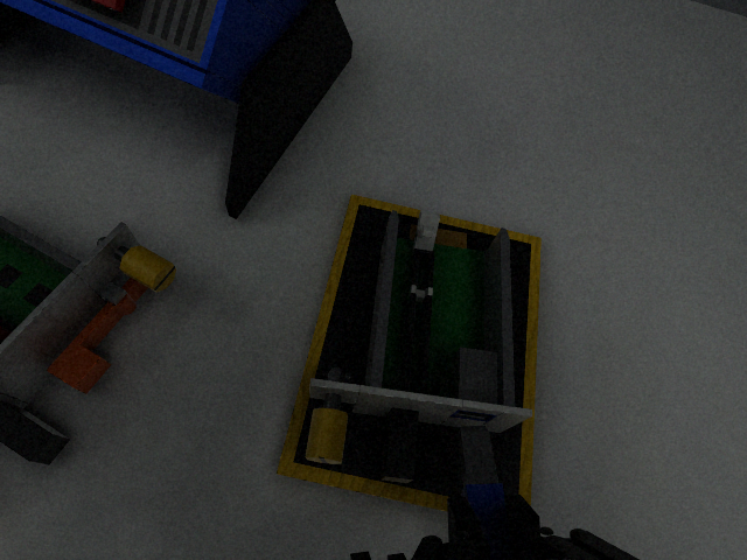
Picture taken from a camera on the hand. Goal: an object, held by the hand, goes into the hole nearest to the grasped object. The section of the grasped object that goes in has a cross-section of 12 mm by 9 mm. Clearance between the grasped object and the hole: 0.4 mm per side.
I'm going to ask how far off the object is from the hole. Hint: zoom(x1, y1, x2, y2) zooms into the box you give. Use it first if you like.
zoom(380, 370, 570, 560)
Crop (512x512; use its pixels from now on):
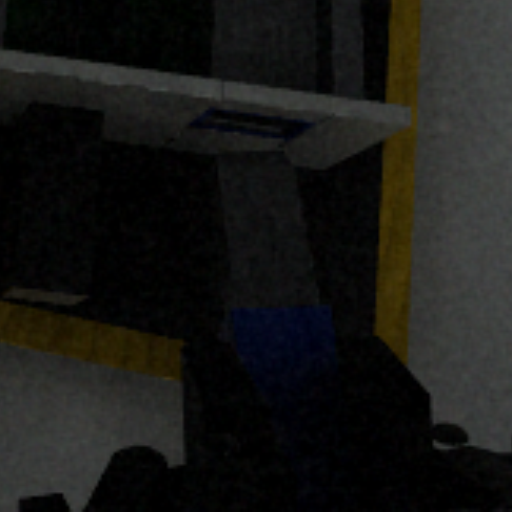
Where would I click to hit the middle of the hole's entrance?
(251, 124)
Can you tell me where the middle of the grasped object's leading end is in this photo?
(247, 158)
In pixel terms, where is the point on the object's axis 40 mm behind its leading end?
(293, 448)
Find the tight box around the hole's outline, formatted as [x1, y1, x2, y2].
[201, 111, 304, 137]
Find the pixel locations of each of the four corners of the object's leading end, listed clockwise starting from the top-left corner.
(215, 150), (287, 148), (277, 166), (207, 167)
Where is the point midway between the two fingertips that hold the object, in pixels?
(282, 401)
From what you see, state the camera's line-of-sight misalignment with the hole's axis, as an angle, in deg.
76.6°
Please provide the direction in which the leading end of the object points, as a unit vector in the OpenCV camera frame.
[-0.03, -0.80, 0.59]
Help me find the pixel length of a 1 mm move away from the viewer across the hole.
1.5
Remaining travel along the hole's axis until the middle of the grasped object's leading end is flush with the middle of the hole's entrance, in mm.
6.0 mm
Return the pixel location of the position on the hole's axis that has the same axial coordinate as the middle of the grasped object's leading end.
(251, 163)
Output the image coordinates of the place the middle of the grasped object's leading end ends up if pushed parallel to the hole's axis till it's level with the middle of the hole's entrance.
(247, 119)
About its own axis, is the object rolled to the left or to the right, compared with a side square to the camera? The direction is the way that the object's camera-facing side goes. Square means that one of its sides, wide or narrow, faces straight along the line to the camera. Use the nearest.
right
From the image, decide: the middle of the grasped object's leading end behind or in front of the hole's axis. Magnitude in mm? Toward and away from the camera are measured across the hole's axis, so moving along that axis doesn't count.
in front, 3.3 mm
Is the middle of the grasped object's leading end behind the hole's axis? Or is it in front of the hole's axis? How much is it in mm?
in front, 3.3 mm
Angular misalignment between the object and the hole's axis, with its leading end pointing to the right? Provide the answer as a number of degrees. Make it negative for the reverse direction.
-9.3
